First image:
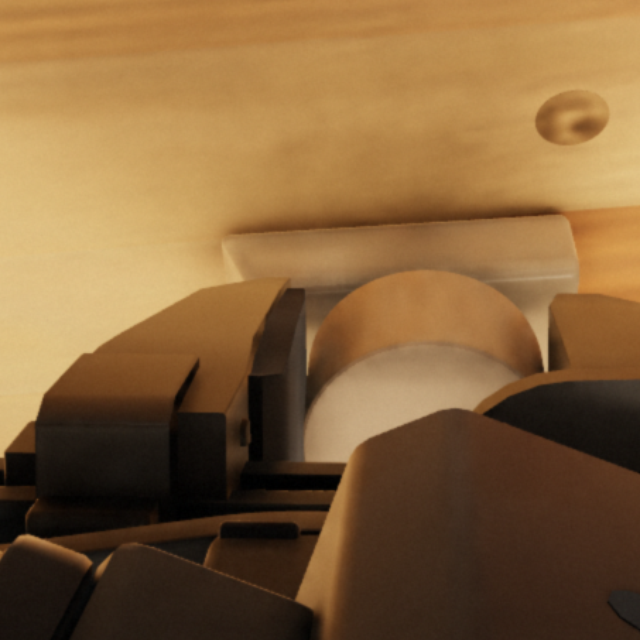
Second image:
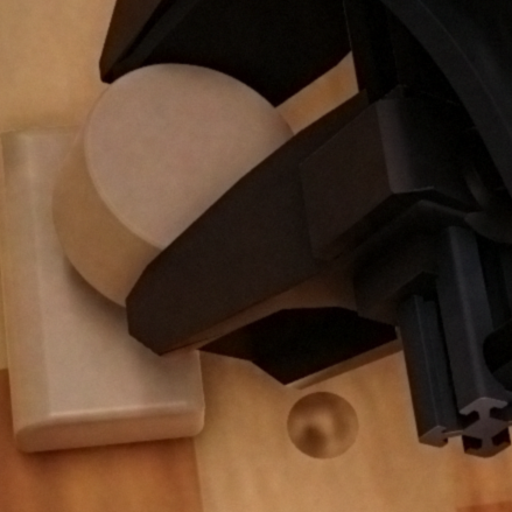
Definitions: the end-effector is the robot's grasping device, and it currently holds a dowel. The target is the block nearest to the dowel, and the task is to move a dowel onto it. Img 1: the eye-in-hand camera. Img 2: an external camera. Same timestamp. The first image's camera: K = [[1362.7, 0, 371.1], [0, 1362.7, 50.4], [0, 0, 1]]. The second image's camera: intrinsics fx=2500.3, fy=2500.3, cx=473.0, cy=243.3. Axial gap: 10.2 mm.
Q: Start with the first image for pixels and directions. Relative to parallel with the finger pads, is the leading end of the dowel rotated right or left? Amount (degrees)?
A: left, 1.2°
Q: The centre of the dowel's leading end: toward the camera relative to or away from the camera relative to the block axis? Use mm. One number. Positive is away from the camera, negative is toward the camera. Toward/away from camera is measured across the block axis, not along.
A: -7
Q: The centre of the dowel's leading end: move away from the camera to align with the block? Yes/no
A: yes
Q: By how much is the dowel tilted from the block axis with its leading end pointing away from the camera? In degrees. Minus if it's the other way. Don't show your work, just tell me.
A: 17.9
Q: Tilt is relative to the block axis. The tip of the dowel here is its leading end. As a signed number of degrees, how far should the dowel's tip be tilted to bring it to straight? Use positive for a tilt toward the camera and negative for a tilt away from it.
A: +17.9°
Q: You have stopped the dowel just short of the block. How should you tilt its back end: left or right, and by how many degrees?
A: Right, 3.0°
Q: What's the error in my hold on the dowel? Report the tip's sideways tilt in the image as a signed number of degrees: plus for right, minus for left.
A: 3.0°
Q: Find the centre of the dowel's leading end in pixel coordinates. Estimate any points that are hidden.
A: x=425, y=368
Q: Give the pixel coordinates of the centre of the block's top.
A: x=416, y=337
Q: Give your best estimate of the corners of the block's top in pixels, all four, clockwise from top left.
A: x=248, y=293, x=583, y=271, x=570, y=377, x=261, y=398
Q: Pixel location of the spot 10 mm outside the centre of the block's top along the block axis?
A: x=424, y=404
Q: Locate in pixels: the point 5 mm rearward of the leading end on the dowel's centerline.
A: x=426, y=394
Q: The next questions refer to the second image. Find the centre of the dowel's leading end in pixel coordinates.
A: x=160, y=222
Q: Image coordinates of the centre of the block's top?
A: x=100, y=264
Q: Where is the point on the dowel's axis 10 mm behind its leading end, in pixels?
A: x=186, y=179
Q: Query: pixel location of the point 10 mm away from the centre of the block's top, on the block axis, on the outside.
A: x=99, y=228
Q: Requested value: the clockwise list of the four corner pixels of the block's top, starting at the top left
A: x=2, y=125, x=169, y=112, x=203, y=408, x=27, y=425
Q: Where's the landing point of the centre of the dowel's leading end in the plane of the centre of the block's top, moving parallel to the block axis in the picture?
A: x=160, y=258
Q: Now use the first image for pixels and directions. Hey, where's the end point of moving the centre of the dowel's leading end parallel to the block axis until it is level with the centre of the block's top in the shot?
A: x=416, y=299
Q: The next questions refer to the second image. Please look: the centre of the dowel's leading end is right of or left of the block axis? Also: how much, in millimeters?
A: right, 7 mm
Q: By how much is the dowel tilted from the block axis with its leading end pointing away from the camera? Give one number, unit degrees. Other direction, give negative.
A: -6.0
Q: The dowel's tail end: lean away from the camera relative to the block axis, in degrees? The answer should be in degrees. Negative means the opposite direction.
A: 6.0
